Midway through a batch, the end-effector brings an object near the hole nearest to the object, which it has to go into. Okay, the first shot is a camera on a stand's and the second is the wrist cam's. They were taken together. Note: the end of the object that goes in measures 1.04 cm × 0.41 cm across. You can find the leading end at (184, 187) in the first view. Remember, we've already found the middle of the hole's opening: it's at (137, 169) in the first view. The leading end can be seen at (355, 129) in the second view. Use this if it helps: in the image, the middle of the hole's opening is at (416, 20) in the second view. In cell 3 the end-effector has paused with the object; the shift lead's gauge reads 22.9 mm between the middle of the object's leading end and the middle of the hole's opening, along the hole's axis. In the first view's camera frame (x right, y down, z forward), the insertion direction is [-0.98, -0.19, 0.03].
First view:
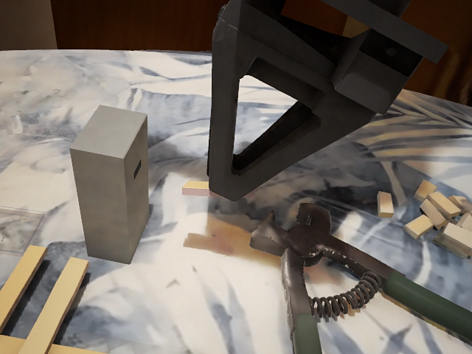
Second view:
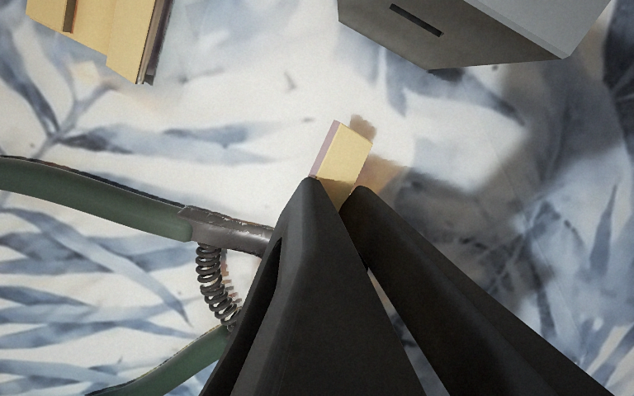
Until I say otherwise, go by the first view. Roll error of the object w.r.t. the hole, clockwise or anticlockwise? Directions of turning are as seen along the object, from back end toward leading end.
clockwise
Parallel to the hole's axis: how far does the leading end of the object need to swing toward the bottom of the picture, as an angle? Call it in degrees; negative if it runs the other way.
-8
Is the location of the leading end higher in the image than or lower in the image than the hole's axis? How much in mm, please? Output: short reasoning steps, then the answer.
Leading end at (184, 187), hole at (137, 169)
Gap along the axis ≈ 22.9 mm
Pushed straight in, it lands at (138, 178)
Its miss has a component of 8.9 px toward the bottom of the picture
Scale that way ≈ 2.08 px/mm
Offset = 8.9 / 2.08 = 4.3 mm
So: 4.3 mm lower
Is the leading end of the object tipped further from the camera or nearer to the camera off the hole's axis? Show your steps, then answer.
If it were straight, the object would be seen about 82° from end-on
It's seen about 78° from end-on
Its back end leans 82 - 78 = 4° nearer to the camera, so its leading end points further from the camera
So: further
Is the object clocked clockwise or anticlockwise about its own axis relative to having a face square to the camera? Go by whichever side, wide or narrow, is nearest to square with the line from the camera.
anticlockwise
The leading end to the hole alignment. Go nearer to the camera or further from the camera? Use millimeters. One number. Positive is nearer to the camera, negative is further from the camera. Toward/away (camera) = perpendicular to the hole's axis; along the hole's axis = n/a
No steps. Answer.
4.8
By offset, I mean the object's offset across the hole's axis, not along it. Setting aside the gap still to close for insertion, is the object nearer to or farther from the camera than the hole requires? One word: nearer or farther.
farther
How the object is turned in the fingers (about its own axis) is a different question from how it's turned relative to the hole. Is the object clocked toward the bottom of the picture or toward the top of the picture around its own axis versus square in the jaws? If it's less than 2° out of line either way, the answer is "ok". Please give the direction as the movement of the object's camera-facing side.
up
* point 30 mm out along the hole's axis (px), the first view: (199, 181)
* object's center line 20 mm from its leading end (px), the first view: (225, 189)
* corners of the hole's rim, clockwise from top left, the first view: (141, 158), (141, 165), (134, 180), (133, 173)
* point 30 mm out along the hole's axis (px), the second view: (338, 163)
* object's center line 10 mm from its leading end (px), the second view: (336, 169)
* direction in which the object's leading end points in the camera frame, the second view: [0.41, -0.89, -0.20]
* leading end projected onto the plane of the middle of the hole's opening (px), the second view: (411, 27)
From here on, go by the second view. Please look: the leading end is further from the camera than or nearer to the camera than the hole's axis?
further
